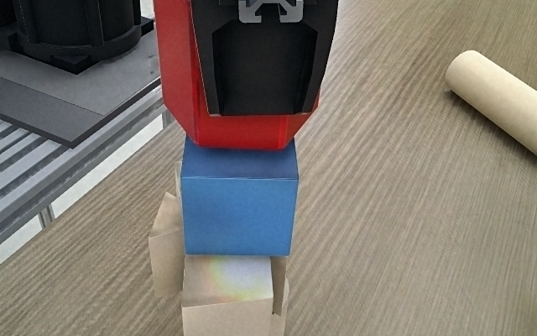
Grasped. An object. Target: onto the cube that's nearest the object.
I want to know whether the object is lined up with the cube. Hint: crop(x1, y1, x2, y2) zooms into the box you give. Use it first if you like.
crop(130, 0, 350, 220)
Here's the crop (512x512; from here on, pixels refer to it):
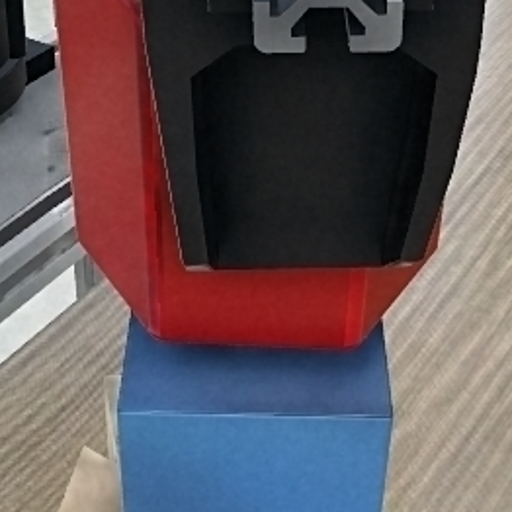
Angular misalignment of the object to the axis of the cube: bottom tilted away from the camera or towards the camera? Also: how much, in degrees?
3° away
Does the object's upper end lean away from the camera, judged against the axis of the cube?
No
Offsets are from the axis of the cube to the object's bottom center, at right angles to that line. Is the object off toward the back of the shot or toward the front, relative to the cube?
Toward the back
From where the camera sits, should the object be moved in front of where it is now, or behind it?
in front
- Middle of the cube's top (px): (257, 332)
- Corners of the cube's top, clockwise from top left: (136, 257), (378, 264), (396, 419), (113, 412)
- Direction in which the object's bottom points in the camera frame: [-0.06, 0.73, 0.68]
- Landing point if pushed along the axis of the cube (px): (257, 271)
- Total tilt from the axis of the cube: 3°
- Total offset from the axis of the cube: 12.8 mm
